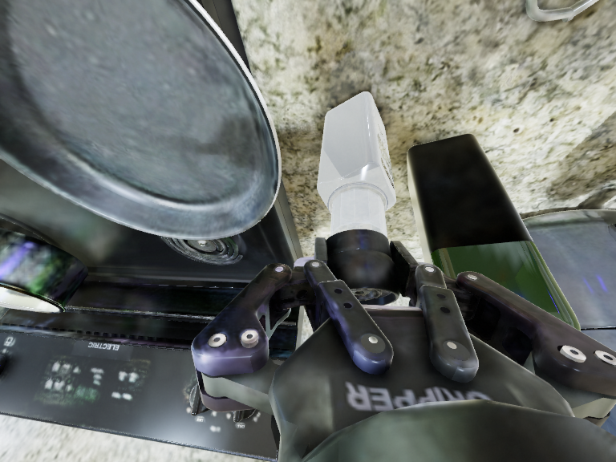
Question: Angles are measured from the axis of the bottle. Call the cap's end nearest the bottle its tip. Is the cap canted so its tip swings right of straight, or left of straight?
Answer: Left
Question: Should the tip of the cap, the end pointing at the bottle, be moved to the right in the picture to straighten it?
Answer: Yes
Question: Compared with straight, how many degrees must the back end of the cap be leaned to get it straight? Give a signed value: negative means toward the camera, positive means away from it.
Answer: -6°
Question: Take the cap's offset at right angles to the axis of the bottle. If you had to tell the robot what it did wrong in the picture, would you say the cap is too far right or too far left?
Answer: I'd say it's too far left.
